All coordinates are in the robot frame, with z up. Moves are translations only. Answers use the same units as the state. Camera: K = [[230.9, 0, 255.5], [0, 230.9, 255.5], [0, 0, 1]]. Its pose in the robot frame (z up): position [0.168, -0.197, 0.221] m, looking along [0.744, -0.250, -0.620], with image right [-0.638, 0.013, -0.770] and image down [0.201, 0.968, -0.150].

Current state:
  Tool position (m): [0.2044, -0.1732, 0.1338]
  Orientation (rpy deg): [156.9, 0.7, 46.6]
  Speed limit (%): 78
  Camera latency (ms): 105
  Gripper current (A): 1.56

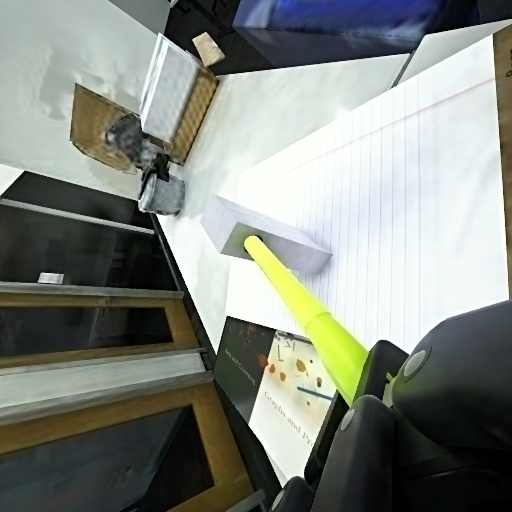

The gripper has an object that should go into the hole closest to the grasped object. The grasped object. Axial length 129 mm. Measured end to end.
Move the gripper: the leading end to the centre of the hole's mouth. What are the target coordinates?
[0.2079, -0.1732, 0.1287]
